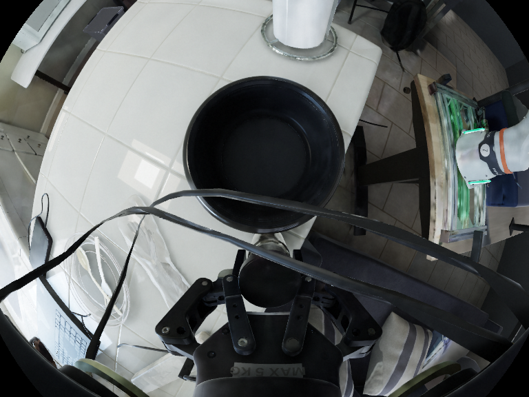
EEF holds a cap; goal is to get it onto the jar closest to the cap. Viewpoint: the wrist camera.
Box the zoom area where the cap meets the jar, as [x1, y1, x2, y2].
[220, 210, 330, 320]
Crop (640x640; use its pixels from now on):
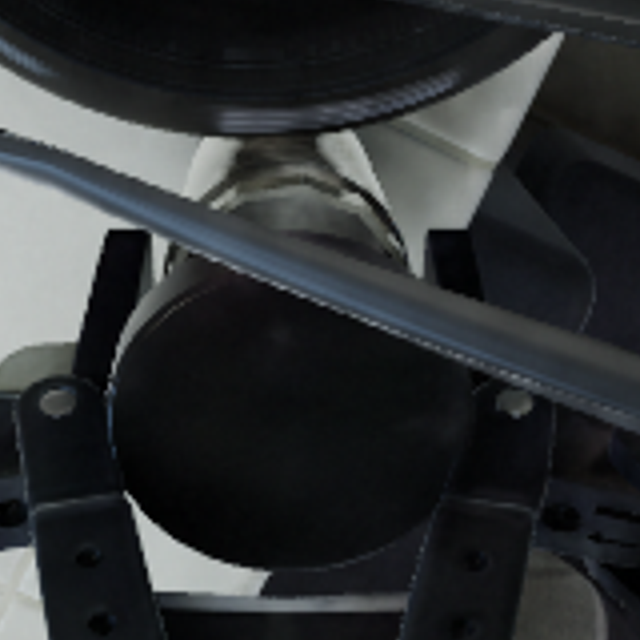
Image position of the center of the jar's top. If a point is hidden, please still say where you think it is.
[287, 306]
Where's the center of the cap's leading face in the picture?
[289, 388]
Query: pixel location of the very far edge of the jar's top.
[293, 419]
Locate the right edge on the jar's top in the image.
[412, 298]
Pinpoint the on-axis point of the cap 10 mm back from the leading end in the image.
[290, 430]
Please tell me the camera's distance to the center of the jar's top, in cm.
18.6 cm
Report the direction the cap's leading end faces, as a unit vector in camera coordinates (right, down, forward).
[0.00, -0.14, 0.99]
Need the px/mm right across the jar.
6.5
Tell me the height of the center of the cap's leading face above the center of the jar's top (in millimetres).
33.3
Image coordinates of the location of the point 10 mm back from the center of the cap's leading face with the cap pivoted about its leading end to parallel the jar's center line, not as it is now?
[290, 420]
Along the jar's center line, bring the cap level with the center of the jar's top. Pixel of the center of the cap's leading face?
[285, 306]
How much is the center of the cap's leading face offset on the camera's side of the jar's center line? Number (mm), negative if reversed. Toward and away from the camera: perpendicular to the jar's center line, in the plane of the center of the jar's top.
-0.1
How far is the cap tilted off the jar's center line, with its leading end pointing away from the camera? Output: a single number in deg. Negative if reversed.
-8
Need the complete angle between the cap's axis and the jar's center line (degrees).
8
